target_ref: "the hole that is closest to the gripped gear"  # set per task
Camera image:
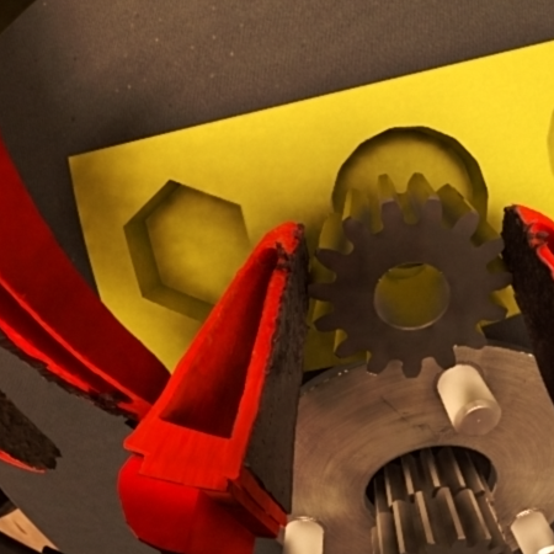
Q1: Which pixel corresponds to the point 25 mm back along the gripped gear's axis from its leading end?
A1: [412, 296]
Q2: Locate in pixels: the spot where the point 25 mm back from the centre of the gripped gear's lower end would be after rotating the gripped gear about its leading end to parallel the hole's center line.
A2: [417, 279]
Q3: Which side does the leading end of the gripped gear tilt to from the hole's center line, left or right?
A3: Right
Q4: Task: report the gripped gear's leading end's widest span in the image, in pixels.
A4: 165 px
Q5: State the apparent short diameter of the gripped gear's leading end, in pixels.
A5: 150 px
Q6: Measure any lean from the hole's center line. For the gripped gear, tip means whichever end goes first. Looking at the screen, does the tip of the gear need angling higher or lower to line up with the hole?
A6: Lower
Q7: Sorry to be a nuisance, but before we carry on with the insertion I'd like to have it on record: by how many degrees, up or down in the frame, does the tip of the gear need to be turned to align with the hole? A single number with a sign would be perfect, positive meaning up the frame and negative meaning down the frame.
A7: -8°
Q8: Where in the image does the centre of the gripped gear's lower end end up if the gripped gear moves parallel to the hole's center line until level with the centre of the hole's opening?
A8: [399, 247]
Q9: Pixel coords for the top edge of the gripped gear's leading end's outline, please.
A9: [403, 171]
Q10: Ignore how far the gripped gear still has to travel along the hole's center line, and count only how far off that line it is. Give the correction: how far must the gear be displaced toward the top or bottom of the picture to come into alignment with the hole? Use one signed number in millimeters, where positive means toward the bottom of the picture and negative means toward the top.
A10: -11.4 mm
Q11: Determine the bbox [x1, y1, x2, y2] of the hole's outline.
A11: [330, 125, 487, 282]
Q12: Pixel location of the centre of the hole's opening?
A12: [411, 205]
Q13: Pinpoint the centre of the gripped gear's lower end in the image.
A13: [402, 252]
